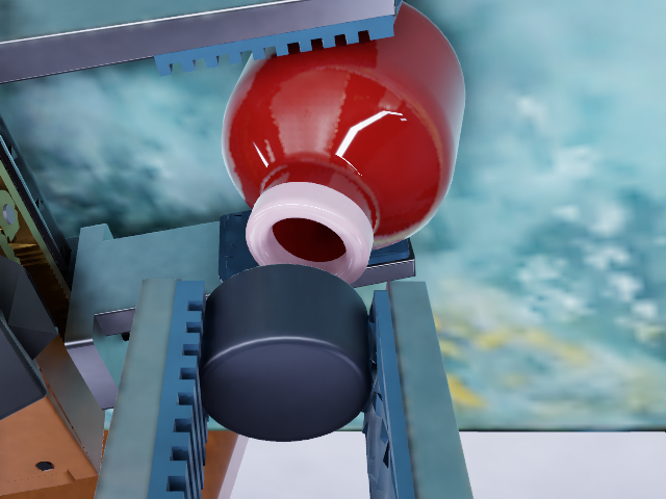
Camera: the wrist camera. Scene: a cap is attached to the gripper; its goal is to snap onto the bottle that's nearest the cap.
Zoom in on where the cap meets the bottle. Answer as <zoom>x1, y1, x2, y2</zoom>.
<zoom>150, 100, 440, 390</zoom>
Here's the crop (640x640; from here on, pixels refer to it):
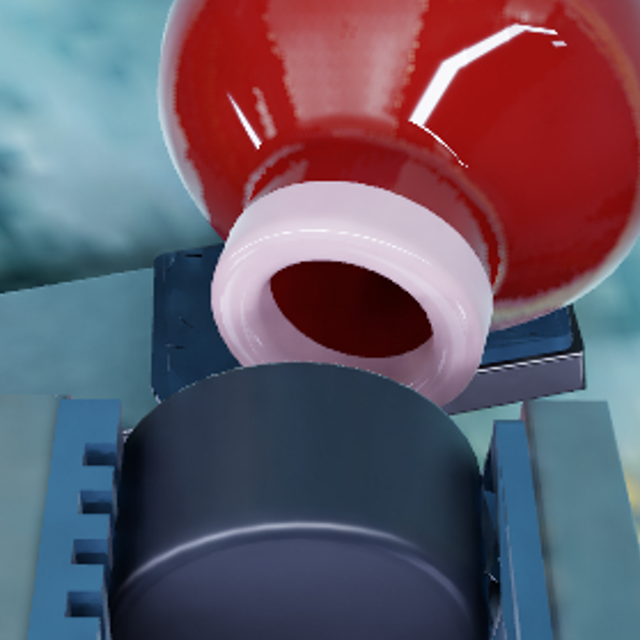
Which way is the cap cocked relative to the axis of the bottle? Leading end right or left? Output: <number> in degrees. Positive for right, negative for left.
-13
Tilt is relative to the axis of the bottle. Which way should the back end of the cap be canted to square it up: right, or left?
It should be canted left.
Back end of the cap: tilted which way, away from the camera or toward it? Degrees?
Toward the camera, 7°
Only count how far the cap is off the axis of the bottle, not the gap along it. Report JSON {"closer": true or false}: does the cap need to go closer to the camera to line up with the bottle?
{"closer": false}
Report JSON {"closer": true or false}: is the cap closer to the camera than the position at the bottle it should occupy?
{"closer": true}
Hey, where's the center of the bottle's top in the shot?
(341, 333)
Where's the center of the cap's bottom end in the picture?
(298, 491)
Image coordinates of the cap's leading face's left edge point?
(113, 464)
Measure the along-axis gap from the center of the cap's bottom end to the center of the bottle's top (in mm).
17.0 mm
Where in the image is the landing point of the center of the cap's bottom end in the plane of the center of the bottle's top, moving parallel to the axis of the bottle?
(352, 320)
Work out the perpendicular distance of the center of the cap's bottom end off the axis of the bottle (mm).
1.9 mm
